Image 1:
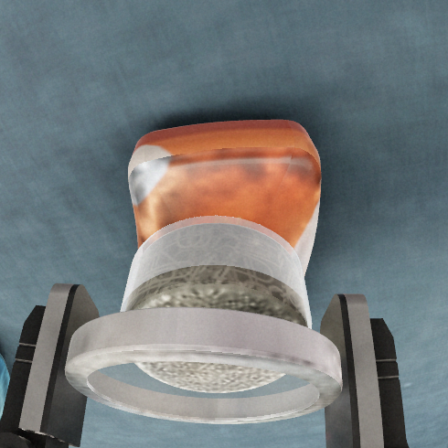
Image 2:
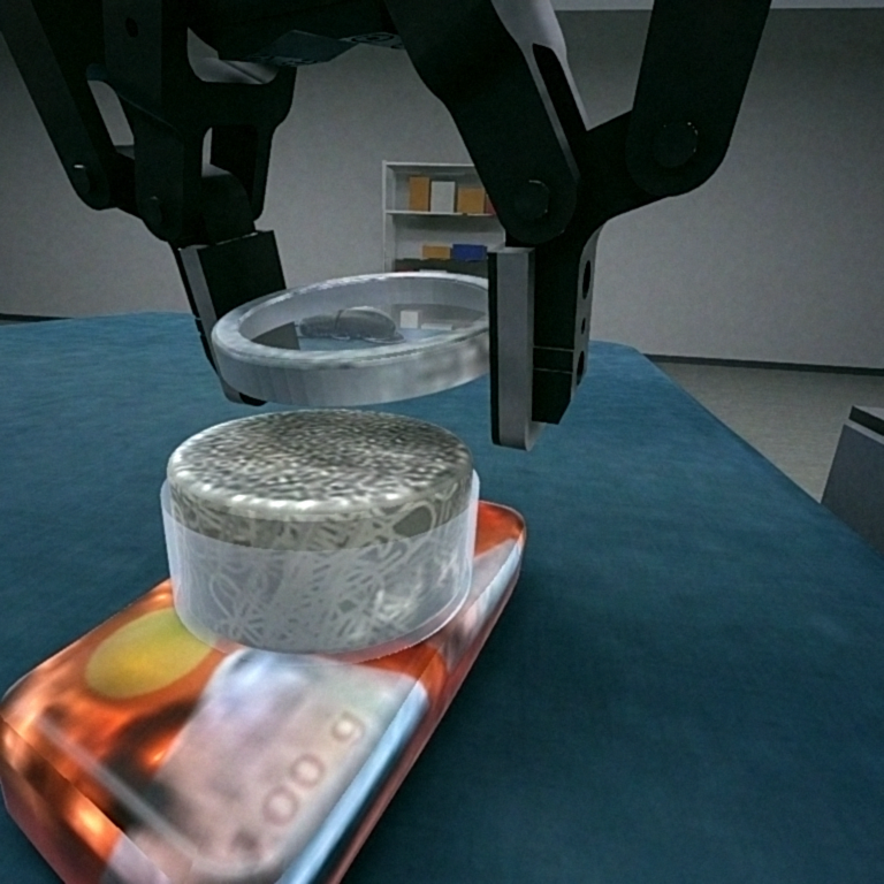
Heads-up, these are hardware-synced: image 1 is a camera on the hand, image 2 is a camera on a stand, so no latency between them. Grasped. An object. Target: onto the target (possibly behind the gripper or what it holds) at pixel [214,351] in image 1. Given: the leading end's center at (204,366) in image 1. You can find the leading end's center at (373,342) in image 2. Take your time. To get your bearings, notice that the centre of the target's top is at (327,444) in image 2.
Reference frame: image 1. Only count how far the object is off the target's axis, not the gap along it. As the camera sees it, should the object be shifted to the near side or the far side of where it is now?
the far side
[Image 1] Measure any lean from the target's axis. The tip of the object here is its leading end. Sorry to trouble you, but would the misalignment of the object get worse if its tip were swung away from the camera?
No
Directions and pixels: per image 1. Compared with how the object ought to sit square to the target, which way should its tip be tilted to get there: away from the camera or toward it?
Away from the camera
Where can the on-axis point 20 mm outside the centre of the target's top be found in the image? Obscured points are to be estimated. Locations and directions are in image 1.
(211,412)
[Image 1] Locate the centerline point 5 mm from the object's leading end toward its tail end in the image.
(203,387)
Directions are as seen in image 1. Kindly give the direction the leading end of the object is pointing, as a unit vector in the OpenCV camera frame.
[0.05, -0.81, 0.58]
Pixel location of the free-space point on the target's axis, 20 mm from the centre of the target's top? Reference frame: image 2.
(325,339)
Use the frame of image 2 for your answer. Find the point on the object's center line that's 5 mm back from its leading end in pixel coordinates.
(370,320)
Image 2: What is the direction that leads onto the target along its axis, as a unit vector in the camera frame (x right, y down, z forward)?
[-0.04, 0.95, 0.32]
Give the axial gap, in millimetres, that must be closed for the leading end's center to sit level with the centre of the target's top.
17.2 mm
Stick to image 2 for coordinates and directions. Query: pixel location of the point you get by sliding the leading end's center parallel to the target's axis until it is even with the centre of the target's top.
(373,419)
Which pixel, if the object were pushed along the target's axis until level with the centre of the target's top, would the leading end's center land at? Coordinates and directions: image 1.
(207,310)
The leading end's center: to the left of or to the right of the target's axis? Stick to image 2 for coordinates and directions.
Right
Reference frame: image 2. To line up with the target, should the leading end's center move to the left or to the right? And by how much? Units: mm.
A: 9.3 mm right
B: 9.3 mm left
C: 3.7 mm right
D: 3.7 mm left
B
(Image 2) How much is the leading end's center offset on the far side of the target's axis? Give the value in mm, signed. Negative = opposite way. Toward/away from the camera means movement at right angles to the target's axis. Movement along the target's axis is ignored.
16.6
